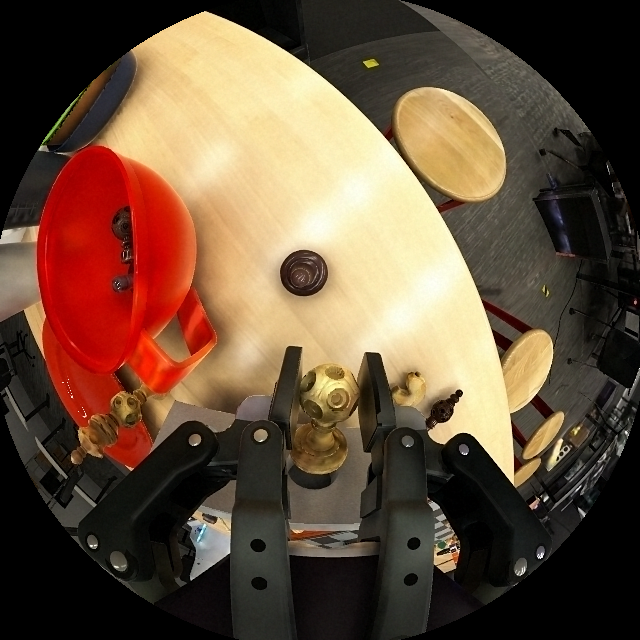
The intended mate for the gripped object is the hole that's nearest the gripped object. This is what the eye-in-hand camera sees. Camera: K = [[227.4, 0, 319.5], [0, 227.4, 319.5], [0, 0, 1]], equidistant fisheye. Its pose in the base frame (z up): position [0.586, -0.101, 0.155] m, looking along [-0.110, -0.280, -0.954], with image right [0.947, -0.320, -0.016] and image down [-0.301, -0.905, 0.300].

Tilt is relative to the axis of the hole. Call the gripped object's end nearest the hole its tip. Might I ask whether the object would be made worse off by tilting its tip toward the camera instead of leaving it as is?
Yes
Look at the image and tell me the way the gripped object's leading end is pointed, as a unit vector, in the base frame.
[-0.43, -0.89, -0.11]
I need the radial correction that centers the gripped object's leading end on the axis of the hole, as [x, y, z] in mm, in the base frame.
[-0.1, 0.0, 0.3]
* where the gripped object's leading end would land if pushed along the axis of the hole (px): (313, 463)
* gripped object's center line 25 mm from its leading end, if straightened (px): (324, 429)
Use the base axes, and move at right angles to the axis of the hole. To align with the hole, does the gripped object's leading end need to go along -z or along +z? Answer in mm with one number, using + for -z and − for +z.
-0.3
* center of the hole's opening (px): (313, 464)
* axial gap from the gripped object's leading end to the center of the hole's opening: 19.6 mm
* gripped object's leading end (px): (317, 451)
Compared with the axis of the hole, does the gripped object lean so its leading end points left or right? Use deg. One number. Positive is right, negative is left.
3
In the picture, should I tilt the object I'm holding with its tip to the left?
Yes
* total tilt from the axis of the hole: 8°
